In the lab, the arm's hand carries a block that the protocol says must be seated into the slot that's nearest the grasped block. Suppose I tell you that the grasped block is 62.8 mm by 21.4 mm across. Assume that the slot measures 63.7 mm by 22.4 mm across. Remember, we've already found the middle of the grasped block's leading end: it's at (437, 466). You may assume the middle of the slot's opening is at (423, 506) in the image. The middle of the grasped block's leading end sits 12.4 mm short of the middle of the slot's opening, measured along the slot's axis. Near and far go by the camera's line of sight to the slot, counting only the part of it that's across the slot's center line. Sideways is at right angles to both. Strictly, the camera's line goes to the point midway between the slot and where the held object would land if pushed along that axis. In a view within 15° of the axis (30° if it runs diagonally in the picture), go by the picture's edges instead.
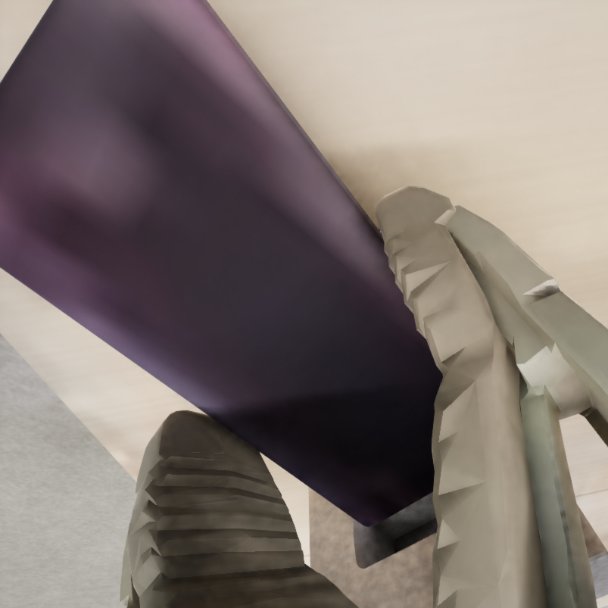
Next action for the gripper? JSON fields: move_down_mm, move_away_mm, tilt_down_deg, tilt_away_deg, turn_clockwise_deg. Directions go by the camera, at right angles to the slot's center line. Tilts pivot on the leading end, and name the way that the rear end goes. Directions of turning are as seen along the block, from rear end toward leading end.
{"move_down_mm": 13.7, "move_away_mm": 3.9, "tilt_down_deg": 1, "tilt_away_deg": -9, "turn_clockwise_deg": 0}

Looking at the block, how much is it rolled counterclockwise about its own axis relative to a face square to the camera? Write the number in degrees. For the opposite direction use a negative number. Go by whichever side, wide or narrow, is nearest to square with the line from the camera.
-22.2

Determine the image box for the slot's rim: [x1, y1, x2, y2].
[351, 440, 515, 572]

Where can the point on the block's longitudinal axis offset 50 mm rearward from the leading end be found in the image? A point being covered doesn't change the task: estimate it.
(339, 371)

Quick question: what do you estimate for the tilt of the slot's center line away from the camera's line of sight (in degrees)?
36.9 degrees

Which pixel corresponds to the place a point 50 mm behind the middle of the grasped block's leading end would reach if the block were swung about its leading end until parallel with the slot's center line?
(347, 381)

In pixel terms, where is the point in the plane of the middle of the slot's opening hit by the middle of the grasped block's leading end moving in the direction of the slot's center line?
(453, 482)

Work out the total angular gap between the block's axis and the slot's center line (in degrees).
9.1 degrees
